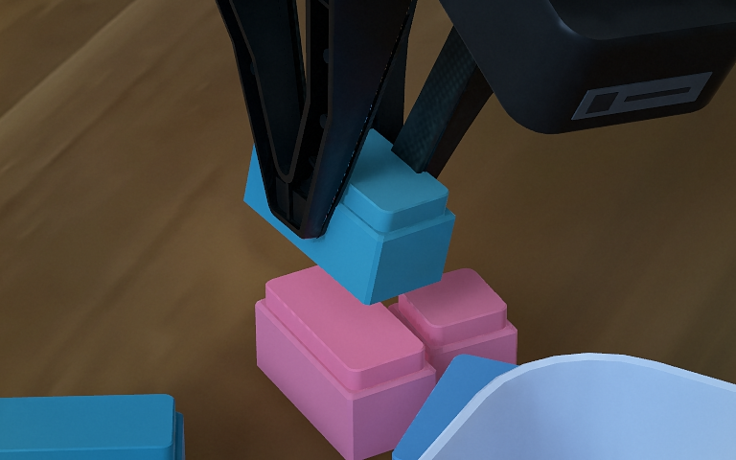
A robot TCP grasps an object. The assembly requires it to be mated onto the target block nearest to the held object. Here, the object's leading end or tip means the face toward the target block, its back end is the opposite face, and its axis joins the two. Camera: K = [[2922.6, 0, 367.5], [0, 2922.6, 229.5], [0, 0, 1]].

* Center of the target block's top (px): (344, 314)
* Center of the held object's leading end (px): (341, 239)
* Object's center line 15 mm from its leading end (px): (354, 177)
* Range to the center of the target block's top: 58.1 cm
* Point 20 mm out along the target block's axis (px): (343, 228)
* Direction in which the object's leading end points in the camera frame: [-0.17, 0.81, 0.55]

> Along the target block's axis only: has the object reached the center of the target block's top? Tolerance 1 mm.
No
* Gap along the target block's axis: 13.3 mm
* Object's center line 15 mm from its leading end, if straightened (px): (340, 174)
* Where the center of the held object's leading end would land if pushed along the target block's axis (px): (341, 296)

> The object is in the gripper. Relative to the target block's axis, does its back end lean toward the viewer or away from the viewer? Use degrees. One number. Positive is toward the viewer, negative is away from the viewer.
+2

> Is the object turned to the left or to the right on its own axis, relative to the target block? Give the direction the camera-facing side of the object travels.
Right

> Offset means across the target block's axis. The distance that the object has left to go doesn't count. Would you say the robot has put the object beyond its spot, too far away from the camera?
Yes

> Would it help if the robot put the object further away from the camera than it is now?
No
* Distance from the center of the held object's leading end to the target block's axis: 6.6 mm
